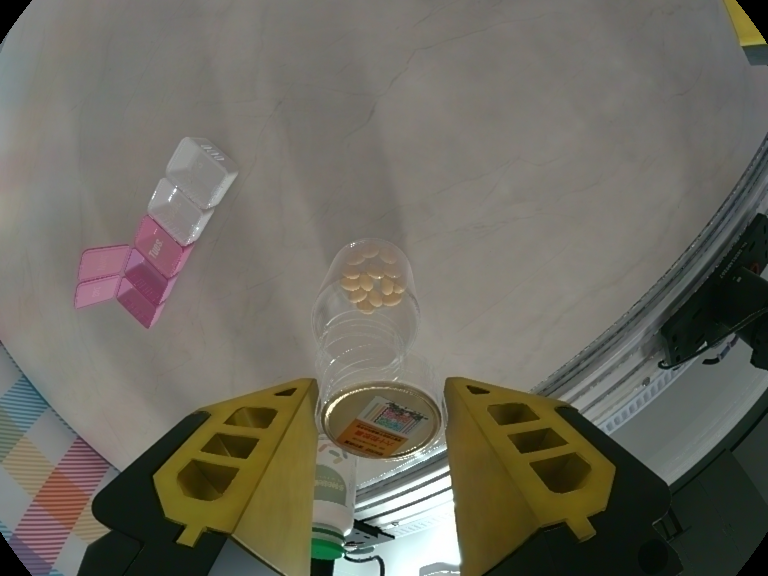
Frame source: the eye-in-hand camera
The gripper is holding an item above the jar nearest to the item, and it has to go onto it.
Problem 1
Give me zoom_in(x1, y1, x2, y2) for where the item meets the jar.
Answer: zoom_in(280, 270, 530, 520)
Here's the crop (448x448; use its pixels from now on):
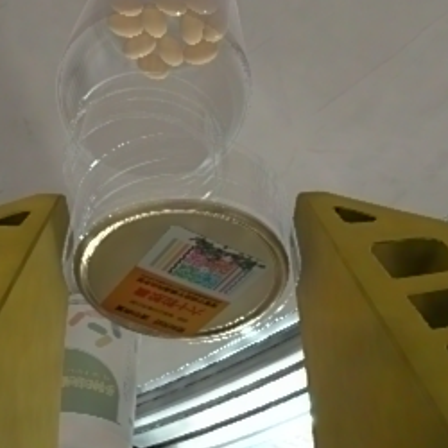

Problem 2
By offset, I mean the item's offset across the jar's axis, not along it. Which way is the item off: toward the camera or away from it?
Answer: Toward the camera, 3 mm.

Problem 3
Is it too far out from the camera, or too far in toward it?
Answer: Too far in toward the camera, 3 mm.
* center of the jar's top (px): (143, 178)
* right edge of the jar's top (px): (225, 183)
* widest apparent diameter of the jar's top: 163 px
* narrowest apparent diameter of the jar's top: 125 px
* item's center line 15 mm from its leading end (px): (181, 281)
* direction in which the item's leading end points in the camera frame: [0.01, -0.41, 0.91]
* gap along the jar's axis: 14 mm
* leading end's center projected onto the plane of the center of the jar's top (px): (183, 170)
